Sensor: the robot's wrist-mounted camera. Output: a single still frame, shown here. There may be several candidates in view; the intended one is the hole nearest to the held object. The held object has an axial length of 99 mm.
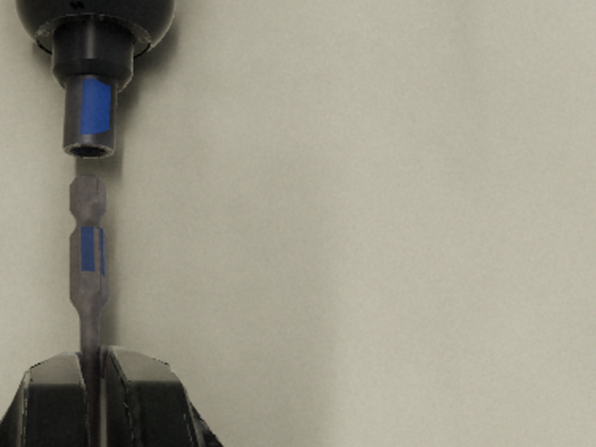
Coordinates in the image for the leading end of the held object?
(87, 181)
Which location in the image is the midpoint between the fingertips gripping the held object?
(89, 362)
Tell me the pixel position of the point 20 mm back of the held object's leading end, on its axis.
(89, 272)
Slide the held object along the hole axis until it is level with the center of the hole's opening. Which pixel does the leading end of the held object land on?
(88, 151)
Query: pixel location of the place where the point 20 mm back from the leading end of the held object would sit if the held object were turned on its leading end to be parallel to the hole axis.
(82, 283)
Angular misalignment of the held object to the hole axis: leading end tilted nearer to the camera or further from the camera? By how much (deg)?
22.2° further
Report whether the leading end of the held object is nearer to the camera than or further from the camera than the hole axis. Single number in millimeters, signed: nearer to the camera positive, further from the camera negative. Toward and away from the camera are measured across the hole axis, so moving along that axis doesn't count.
1
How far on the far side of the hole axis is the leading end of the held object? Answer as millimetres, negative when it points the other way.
-1
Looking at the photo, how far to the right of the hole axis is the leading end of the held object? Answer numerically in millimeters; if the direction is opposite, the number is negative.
0
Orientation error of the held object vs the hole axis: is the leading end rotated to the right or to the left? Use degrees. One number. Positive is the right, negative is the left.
-3.2
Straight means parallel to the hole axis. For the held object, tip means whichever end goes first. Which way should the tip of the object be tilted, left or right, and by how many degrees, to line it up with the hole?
Right, 3.2 degrees
